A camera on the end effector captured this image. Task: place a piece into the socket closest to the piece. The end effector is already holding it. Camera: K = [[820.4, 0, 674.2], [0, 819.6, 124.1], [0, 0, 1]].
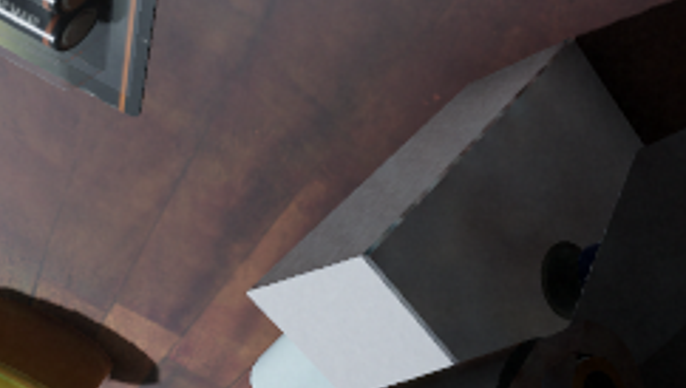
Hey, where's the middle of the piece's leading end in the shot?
(590, 276)
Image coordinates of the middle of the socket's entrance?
(569, 280)
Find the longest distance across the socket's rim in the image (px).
65
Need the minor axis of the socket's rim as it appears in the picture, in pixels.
45
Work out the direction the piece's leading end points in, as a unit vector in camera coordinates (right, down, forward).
[-0.81, 0.35, 0.48]
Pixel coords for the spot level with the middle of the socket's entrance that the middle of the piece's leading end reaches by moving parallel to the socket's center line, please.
(561, 283)
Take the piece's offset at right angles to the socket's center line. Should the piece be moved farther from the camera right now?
Yes
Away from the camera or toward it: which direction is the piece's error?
Toward the camera.
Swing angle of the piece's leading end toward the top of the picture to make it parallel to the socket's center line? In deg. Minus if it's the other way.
5
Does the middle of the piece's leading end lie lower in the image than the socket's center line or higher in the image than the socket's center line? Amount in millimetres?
0.2 mm lower
